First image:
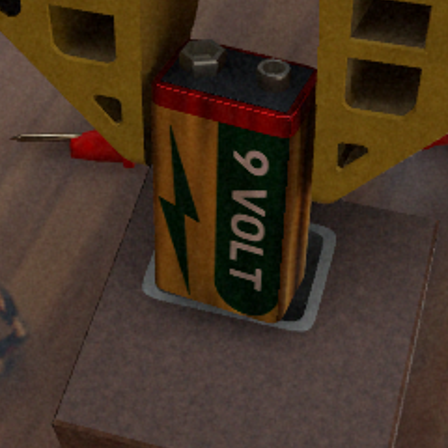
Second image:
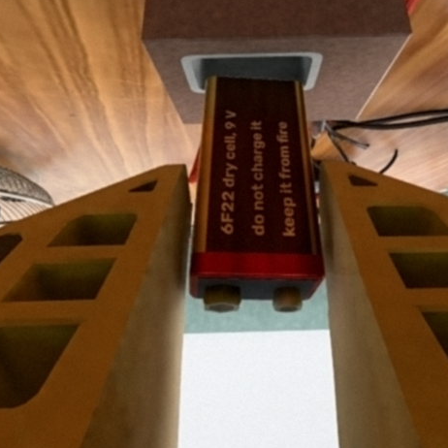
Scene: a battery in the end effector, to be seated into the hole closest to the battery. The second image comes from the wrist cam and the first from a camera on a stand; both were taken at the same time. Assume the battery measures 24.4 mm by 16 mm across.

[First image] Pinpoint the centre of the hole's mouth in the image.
(239, 261)

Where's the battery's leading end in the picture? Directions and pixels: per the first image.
(230, 280)

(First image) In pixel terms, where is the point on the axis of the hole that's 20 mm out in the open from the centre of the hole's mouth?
(235, 203)

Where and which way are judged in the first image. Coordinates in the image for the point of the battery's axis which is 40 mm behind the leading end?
(236, 102)

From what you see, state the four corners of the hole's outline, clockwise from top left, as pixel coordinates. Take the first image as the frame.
(182, 202), (326, 233), (301, 325), (151, 290)

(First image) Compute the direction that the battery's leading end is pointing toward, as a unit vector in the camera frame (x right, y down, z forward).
[-0.01, 0.78, 0.63]

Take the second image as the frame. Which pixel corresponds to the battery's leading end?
(252, 95)

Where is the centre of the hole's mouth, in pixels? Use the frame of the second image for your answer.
(252, 74)

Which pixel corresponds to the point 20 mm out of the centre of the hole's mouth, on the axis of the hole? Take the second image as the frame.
(254, 154)

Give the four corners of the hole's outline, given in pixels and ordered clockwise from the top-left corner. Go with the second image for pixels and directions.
(189, 58), (314, 55), (305, 88), (199, 91)

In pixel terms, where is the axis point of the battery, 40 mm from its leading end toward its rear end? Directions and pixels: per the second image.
(254, 259)

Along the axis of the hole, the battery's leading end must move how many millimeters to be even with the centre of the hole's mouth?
3.3 mm

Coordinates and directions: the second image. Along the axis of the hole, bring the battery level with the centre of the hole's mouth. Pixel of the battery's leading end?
(252, 84)

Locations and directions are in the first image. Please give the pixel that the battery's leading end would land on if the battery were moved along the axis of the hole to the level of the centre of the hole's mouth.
(230, 289)

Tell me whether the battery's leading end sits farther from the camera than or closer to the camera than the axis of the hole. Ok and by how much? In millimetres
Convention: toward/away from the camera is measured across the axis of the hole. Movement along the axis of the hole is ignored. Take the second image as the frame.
farther, 6.1 mm

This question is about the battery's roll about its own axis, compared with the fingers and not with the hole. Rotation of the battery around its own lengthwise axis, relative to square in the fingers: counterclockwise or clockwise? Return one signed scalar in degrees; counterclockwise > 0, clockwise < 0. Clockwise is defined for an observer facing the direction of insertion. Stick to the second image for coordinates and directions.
-7

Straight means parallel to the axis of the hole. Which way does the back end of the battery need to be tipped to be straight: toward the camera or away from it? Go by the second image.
The back end needs to be tipped away from the camera.

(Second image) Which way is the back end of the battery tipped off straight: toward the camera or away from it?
The back end is tipped toward the camera.

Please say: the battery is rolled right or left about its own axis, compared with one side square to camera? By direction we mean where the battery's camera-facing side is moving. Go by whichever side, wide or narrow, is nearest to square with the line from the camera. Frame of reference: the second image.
right

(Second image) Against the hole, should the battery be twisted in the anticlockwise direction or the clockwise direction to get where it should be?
anticlockwise

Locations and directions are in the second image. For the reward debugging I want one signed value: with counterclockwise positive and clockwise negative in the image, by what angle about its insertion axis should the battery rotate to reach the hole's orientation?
6°
